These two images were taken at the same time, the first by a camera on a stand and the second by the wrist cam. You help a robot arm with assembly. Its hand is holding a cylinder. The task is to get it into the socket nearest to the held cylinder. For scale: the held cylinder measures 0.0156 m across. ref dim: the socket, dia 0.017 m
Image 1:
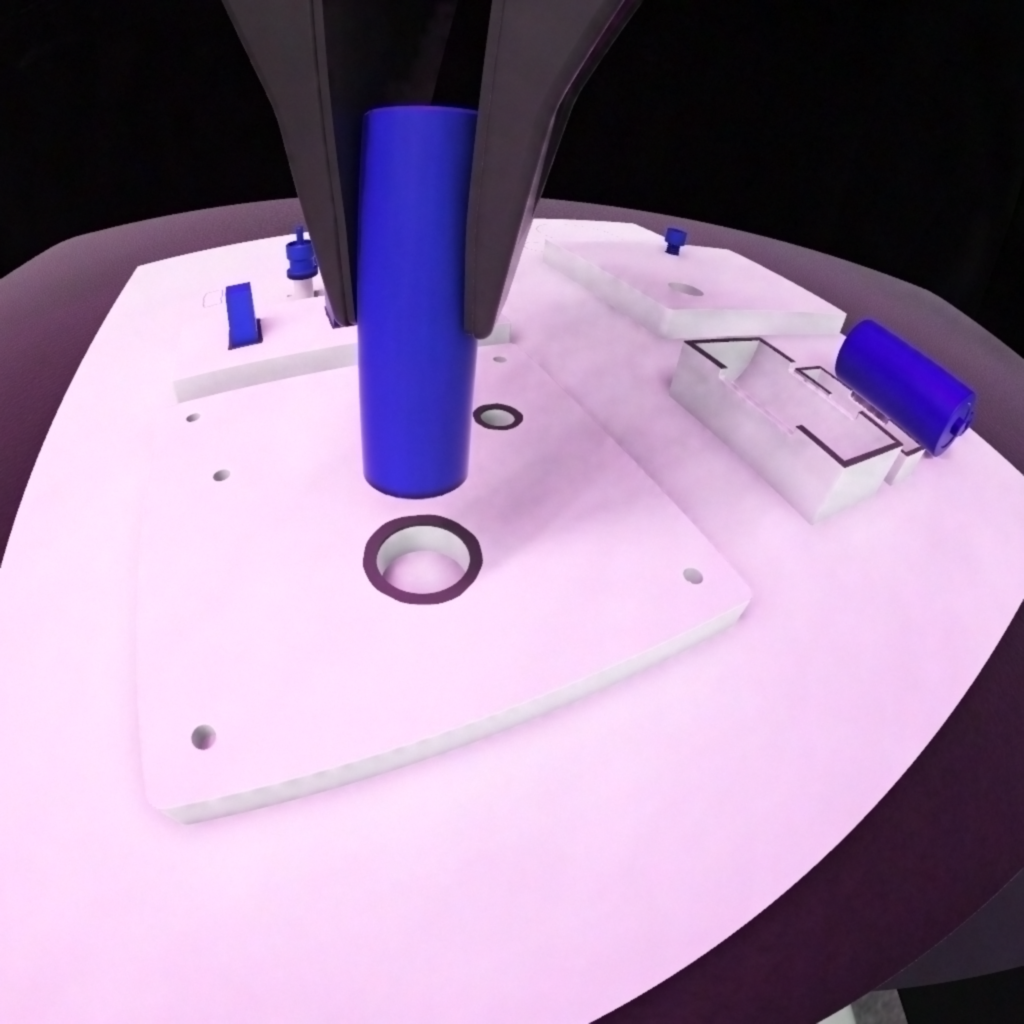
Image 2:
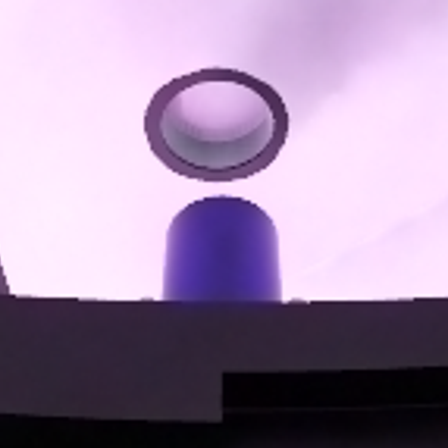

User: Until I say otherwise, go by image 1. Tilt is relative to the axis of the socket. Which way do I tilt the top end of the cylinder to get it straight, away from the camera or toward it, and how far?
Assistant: Toward the camera, 7 degrees
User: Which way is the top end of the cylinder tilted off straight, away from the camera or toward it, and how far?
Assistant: Away from the camera, 7 degrees
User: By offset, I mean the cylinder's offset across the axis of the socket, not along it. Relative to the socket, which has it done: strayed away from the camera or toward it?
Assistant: toward
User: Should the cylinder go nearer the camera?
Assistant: No
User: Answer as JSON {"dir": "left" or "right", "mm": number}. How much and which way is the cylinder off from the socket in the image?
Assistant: {"dir": "left", "mm": 0.7}
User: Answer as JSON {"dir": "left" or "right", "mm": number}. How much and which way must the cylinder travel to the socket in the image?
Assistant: {"dir": "right", "mm": 0.7}
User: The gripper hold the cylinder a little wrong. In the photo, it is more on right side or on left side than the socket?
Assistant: Left side
